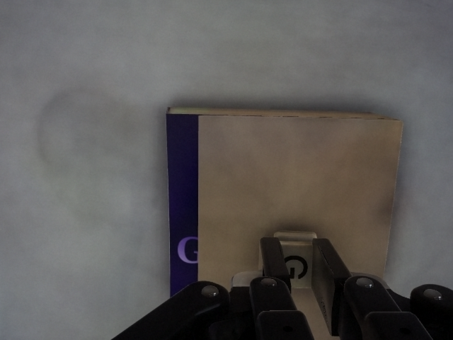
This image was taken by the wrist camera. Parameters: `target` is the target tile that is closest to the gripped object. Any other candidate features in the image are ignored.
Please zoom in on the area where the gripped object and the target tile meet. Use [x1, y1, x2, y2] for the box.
[230, 210, 340, 320]
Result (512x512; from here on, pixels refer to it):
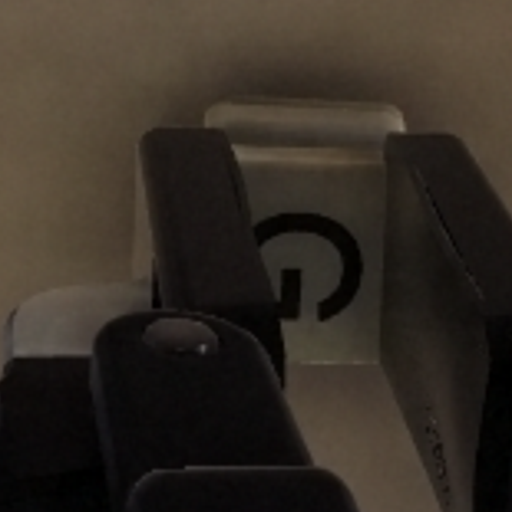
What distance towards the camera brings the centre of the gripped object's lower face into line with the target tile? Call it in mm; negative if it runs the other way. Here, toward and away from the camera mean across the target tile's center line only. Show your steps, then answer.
Leading end at (283, 244), target tile at (301, 218)
Gap along the axis ≈ 7.9 mm
Pushed straight on, it lands at (276, 207)
Its miss has a component of 15.4 px towards the camera
Scale that way ≈ 9.4 px/mm
Offset = 15.4 / 9.4 = 1.6 mm
Answer: -1.6
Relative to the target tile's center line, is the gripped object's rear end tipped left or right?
right
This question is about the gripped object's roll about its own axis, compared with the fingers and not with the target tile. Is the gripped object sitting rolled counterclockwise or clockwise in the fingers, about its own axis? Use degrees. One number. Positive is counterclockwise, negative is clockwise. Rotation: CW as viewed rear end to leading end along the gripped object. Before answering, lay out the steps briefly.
Across its leading end, its midline runs from (180, 241) to (387, 248)
Square in the fingers, that would run from (180, 244) to (387, 245)
So it's rolled about 1° clockwise
Answer: -1
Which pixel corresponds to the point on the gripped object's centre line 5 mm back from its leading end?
(292, 265)
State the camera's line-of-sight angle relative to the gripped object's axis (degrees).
23°
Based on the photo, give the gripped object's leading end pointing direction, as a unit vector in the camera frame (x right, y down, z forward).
[0.00, -0.15, 0.99]
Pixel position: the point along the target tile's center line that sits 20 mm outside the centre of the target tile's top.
(324, 322)
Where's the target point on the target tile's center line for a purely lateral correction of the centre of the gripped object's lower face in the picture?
(309, 256)
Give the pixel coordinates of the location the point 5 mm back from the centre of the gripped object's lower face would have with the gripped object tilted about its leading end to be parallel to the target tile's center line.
(288, 270)
